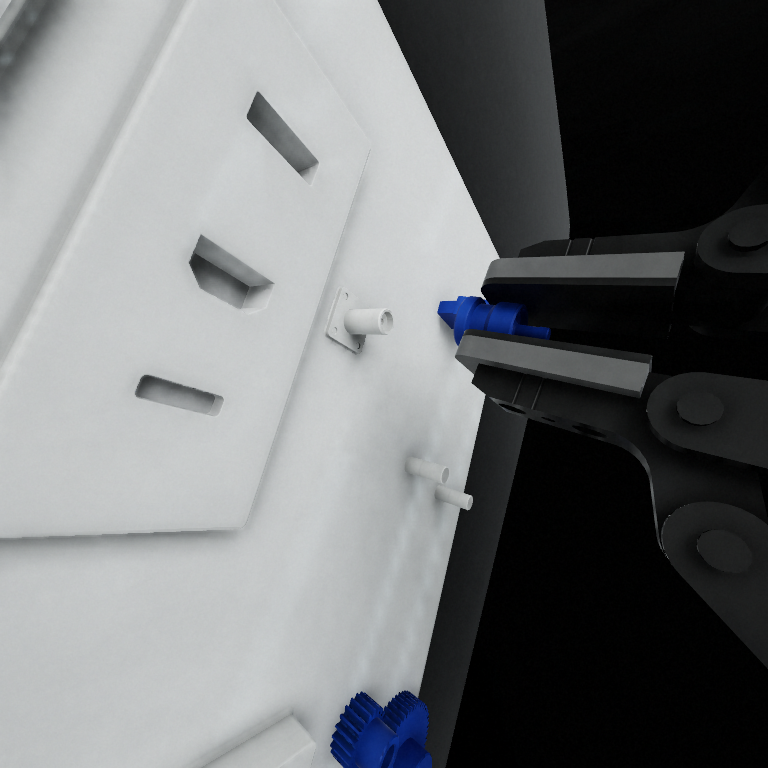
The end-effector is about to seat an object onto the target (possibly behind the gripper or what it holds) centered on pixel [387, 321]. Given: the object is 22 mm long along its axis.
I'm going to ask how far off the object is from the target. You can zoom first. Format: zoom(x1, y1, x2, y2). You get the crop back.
zoom(370, 170, 600, 400)
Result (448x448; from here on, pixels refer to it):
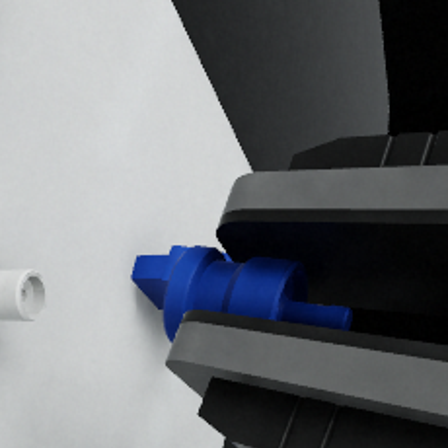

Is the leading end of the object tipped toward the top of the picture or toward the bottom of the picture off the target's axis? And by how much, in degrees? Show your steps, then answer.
Leading end at [185, 296]
20 mm back along its center line: [334, 320]
If it were straight, that would be at [338, 296]
The difference has a component of 24.2 px toward the bottom of the picture
At about 8.27 px/mm, that's 24.2 / 8.27 = 2.9 mm
Its rear end leans asin(2.9 / 20) = 8° that way, so its leading end points toward the top of the picture
Answer: up, 8 deg

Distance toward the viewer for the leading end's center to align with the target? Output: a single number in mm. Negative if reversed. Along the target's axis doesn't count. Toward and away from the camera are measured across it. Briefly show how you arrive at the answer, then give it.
Leading end at [185, 296], target at [33, 295]
Gap along the axis ≈ 25.3 mm
Pushed straight on, it lands at [41, 297]
Its miss has a component of 7.7 px away from the viewer
Scale that way ≈ 3.67 px/mm
Offset = 7.7 / 3.67 = 2.1 mm
Answer: 2.1

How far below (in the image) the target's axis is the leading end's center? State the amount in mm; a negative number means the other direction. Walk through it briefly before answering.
Leading end at [185, 296], target at [33, 295]
Gap along the axis ≈ 25.3 mm
Pushed straight on, it lands at [41, 297]
Its miss has a component of 1.6 px toward the bottom of the picture
Scale that way ≈ 6.24 px/mm
Offset = 1.6 / 6.24 = 0.3 mm
Answer: 0.3

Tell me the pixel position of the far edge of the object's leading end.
[206, 296]

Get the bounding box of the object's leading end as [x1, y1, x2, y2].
[161, 244, 208, 346]

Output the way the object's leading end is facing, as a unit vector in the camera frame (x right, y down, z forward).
[-0.78, -0.25, 0.58]

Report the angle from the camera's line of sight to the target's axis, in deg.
53 deg
